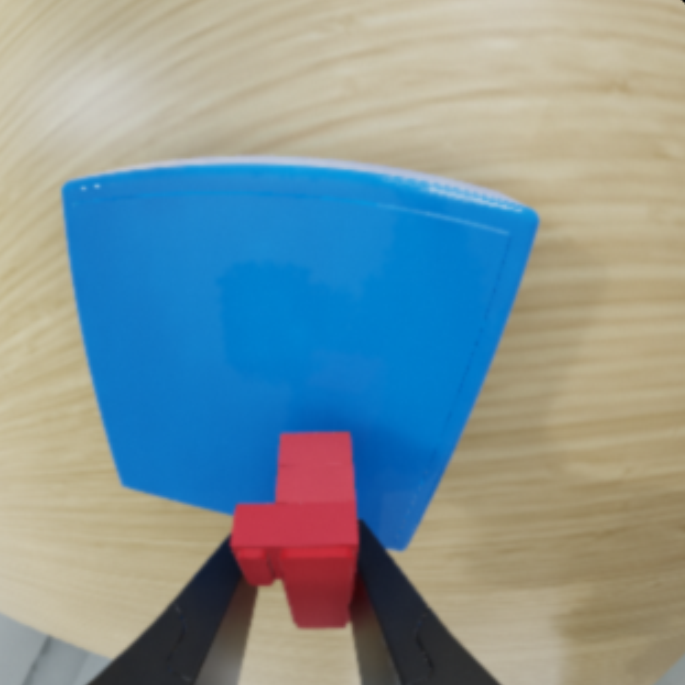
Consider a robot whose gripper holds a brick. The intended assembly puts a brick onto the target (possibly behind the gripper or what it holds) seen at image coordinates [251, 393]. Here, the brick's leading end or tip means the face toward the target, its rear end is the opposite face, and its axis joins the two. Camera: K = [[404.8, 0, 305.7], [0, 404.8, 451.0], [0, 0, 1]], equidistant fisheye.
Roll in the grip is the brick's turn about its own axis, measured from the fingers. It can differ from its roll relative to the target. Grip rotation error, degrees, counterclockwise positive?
+4.0°
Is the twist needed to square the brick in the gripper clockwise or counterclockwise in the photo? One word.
clockwise
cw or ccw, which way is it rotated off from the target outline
ccw
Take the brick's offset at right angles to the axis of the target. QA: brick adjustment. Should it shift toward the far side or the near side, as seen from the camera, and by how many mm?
Near side, 17.8 mm
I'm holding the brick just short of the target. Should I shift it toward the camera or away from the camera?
I should shift it toward the camera.
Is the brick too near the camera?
No
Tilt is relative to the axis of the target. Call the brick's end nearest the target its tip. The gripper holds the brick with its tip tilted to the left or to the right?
The tip is tilted to the left.
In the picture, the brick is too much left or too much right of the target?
Too much right
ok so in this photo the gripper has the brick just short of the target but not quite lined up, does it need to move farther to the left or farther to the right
farther to the left
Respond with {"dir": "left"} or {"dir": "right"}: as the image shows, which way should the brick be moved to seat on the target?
{"dir": "left"}
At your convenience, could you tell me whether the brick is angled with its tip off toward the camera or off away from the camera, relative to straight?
Toward
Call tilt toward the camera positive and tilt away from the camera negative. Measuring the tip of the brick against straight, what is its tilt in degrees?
+2.8°
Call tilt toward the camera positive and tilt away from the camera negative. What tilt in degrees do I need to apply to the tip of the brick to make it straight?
-2.8°
